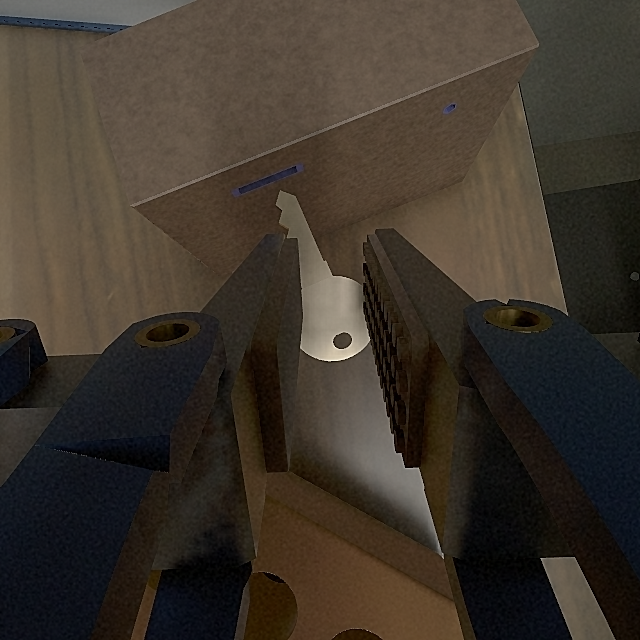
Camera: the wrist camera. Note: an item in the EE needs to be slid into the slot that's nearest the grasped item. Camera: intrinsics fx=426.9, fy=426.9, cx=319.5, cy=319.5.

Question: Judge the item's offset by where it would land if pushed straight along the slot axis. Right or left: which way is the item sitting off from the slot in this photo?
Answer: right
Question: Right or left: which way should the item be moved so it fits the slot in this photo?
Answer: left
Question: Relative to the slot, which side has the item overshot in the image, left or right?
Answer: Right
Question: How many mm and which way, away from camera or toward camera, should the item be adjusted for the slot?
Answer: 2.8 mm away from the camera.
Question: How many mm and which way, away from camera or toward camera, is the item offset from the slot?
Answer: 2.8 mm toward the camera.
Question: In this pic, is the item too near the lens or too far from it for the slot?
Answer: Too near
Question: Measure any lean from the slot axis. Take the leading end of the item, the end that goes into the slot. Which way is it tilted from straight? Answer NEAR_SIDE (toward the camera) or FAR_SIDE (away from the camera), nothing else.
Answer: NEAR_SIDE
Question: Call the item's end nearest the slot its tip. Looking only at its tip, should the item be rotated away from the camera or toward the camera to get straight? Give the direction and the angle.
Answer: Away from the camera, 5.6°
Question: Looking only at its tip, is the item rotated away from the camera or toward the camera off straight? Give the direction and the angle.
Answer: Toward the camera, 5.6°
